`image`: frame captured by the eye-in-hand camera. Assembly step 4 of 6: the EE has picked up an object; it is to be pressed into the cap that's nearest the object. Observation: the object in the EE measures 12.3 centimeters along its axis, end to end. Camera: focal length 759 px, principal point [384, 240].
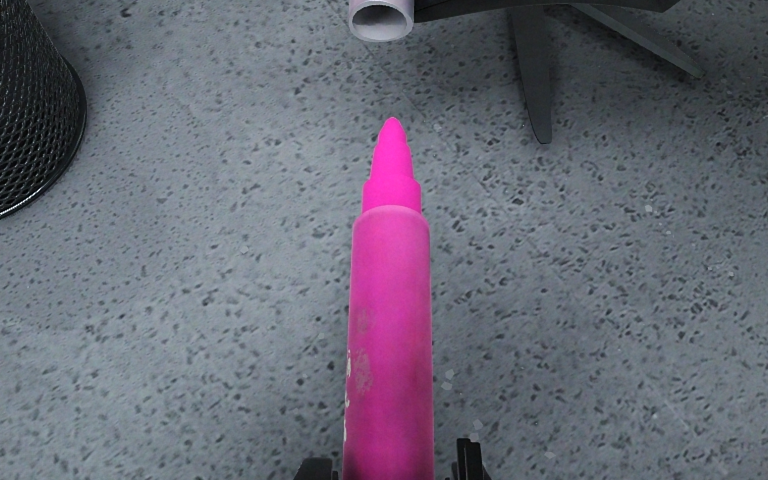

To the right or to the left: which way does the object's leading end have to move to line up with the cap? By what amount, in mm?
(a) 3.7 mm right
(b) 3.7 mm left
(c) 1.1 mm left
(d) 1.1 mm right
b
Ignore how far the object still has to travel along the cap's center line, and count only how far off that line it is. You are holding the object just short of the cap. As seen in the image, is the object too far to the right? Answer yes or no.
Yes
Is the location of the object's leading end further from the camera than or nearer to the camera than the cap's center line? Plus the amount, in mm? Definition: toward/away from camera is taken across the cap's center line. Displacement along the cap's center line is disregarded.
Nearer, 5.1 mm
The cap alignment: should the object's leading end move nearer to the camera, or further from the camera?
Further
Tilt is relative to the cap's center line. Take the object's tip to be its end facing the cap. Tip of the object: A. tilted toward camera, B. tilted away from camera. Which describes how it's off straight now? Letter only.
B
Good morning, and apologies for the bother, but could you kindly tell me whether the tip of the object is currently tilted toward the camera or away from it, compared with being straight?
Away
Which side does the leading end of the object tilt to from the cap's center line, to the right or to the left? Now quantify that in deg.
Left, 1°
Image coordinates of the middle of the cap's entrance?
[379, 22]
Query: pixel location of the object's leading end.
[392, 118]
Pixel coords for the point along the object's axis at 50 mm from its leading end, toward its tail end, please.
[390, 347]
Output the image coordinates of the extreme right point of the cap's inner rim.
[407, 24]
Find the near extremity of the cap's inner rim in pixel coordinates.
[380, 4]
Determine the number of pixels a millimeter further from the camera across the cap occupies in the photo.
2.8
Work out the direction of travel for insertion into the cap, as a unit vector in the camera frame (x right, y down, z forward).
[0.04, -0.93, 0.38]
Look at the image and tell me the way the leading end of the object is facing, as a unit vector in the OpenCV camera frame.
[0.01, -0.89, 0.46]
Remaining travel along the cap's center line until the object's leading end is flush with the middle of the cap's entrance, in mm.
28.3 mm
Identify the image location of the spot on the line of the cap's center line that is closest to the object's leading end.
[374, 130]
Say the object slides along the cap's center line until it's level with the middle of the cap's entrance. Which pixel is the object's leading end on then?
[396, 8]
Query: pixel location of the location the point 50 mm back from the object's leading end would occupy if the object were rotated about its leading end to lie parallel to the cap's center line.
[383, 354]
